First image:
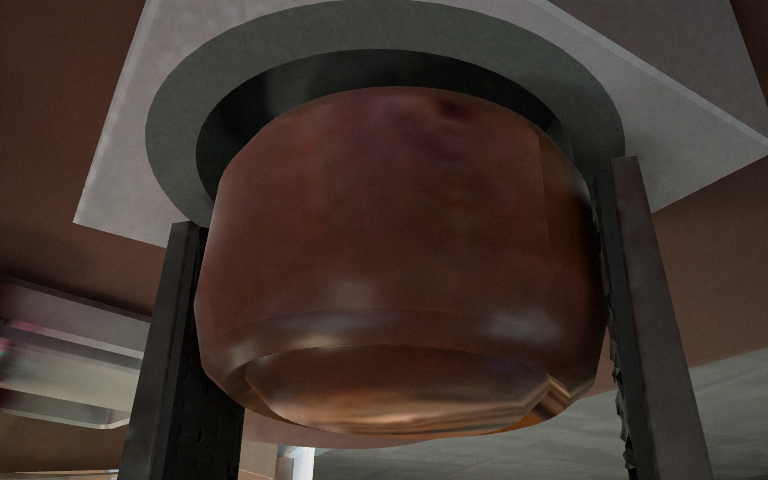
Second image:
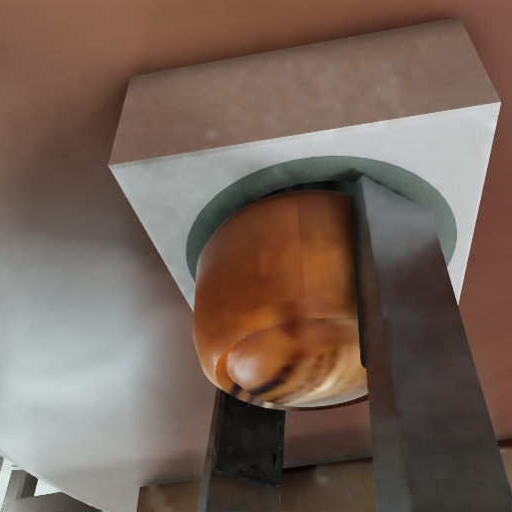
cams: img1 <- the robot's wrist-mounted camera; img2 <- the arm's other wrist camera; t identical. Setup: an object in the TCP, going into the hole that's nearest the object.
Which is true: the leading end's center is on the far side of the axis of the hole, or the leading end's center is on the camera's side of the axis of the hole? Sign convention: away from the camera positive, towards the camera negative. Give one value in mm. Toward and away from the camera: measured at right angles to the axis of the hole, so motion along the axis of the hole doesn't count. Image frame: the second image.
-0.9
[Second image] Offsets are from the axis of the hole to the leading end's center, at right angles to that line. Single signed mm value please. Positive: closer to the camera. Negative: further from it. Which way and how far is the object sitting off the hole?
0.9
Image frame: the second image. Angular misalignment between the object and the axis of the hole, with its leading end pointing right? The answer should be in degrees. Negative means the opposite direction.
-0.8
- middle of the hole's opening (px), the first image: [383, 187]
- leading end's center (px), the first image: [402, 201]
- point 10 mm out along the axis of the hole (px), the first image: [382, 233]
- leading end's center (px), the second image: [304, 262]
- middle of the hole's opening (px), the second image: [320, 261]
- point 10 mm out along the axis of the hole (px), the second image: [323, 286]
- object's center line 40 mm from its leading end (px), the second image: [315, 376]
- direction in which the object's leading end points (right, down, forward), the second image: [-0.05, -0.80, 0.59]
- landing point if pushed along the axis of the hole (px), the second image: [304, 261]
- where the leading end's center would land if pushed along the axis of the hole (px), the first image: [402, 199]
